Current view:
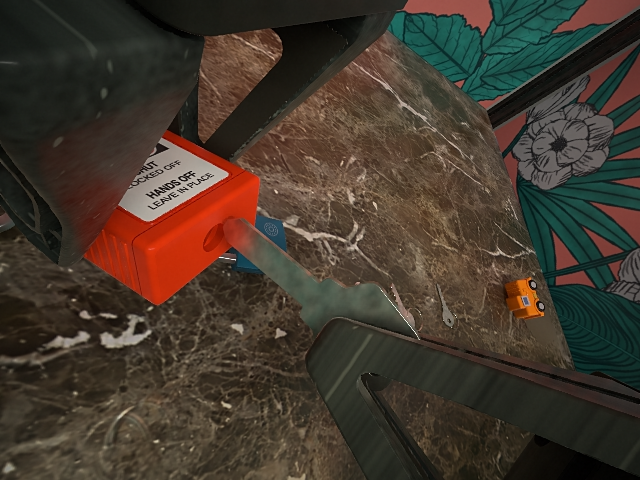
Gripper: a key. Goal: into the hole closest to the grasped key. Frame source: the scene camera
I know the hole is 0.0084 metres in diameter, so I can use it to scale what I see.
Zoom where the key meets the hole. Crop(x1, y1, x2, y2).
crop(170, 110, 350, 290)
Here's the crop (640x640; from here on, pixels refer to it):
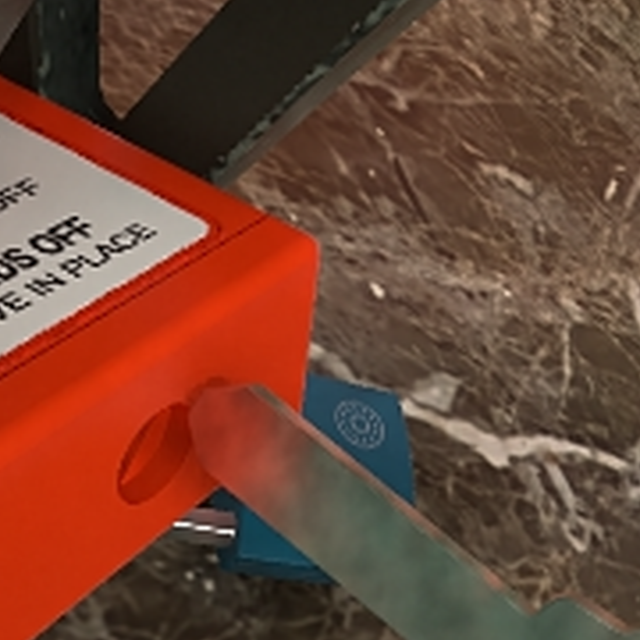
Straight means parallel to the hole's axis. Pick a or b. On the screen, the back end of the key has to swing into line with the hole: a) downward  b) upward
b
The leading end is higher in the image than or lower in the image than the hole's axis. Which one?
Higher
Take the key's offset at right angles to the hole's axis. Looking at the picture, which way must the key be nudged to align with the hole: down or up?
Down
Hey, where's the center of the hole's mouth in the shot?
[157, 453]
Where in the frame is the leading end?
[201, 400]
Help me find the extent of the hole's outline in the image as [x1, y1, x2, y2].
[117, 402, 194, 504]
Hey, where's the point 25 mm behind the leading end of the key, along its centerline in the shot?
[463, 617]
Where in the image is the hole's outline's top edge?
[187, 404]
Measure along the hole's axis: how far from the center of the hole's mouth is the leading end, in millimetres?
1.3 mm
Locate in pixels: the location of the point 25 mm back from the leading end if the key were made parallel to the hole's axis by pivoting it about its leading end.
[494, 566]
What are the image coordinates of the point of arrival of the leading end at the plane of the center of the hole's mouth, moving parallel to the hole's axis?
[187, 392]
